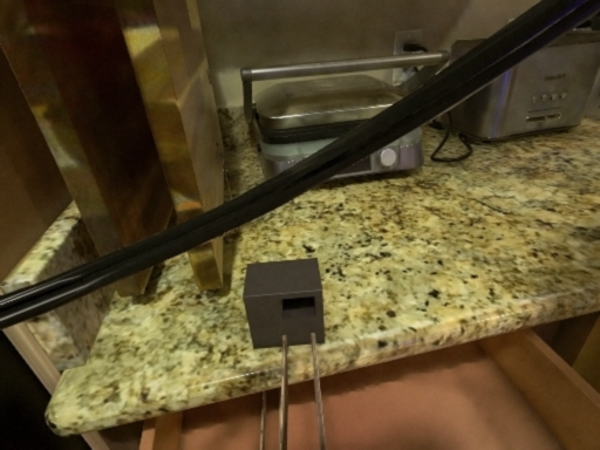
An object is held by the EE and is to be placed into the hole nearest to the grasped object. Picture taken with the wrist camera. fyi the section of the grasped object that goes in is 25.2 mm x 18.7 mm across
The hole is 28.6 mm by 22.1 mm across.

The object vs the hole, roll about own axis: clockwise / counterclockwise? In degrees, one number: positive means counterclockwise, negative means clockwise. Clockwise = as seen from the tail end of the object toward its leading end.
-1
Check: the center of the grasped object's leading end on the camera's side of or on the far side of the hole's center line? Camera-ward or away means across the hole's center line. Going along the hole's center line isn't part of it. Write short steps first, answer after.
Leading end at (299, 343), hole at (298, 307)
Gap along the axis ≈ 31.0 mm
Pushed straight in, it lands at (297, 313)
Its miss has a component of 5.6 px away from the camera
Scale that way ≈ 0.87 px/mm
Offset = 5.6 / 0.87 = 6.4 mm
Final answer: far side
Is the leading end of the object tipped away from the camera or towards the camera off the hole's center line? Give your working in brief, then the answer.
Leading end at (299, 343)
50 mm back along its center line: (301, 393)
If it were straight, that would be at (303, 406)
The difference has a component of 11.1 px towards the camera
At about 0.94 px/mm, that's 11.1 / 0.94 = 11.8 mm
Its tail end leans asin(11.8 / 50) = 14° that way, so its leading end points away from the camera
Final answer: away
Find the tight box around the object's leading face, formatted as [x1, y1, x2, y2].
[282, 332, 316, 353]
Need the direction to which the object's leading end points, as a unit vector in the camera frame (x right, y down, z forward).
[-0.02, -0.29, 0.96]
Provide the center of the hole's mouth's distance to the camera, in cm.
28.8 cm
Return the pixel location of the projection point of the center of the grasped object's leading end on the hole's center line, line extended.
(300, 337)
